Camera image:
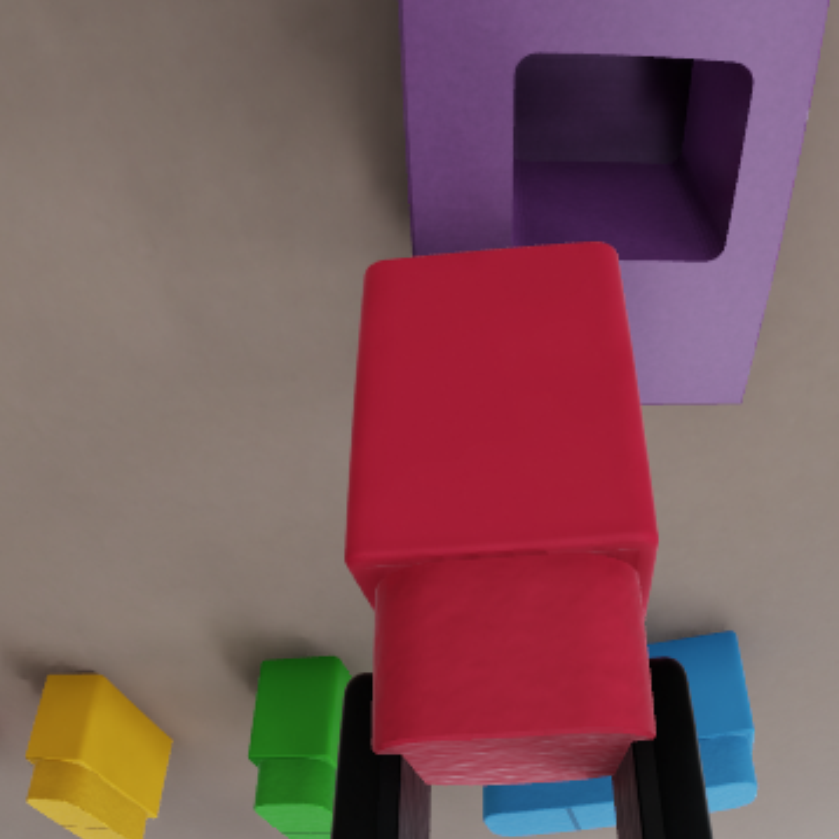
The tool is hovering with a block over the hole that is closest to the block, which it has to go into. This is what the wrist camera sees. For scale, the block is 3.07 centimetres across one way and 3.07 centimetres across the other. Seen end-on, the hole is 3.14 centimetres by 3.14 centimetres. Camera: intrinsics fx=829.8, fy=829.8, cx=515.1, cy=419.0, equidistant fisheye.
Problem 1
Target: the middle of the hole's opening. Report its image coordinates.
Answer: (628, 164)

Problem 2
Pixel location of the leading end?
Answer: (499, 332)

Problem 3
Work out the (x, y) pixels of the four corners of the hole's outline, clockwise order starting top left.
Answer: (514, 52), (756, 63), (722, 262), (511, 259)

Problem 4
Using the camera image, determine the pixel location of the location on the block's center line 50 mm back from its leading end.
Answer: (515, 714)

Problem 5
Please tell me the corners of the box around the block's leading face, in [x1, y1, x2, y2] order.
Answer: [359, 237, 618, 408]

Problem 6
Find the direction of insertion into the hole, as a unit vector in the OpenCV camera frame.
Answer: [-0.03, -0.69, 0.72]

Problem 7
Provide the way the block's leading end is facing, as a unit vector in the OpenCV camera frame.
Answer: [-0.04, -0.82, 0.57]

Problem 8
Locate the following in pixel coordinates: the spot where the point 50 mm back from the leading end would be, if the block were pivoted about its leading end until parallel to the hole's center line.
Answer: (508, 676)

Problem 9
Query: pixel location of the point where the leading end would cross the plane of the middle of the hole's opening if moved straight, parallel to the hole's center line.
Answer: (497, 268)

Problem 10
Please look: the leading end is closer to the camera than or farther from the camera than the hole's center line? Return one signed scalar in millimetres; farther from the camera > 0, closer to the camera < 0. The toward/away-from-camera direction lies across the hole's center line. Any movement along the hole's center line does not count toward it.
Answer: +14

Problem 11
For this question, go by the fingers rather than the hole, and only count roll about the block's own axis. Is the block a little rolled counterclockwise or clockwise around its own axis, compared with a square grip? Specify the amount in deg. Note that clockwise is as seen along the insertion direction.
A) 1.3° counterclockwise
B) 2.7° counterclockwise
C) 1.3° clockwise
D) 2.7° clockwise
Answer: B

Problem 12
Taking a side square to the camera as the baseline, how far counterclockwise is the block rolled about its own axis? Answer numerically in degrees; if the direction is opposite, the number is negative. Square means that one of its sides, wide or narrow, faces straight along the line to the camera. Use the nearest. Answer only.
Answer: +3.6

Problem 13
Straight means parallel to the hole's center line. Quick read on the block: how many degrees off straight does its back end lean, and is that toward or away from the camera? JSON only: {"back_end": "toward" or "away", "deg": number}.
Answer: {"back_end": "away", "deg": 11.6}

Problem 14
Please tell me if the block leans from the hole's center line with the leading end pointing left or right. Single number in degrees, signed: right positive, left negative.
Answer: +1.0

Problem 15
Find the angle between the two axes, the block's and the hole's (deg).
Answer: 11.6°
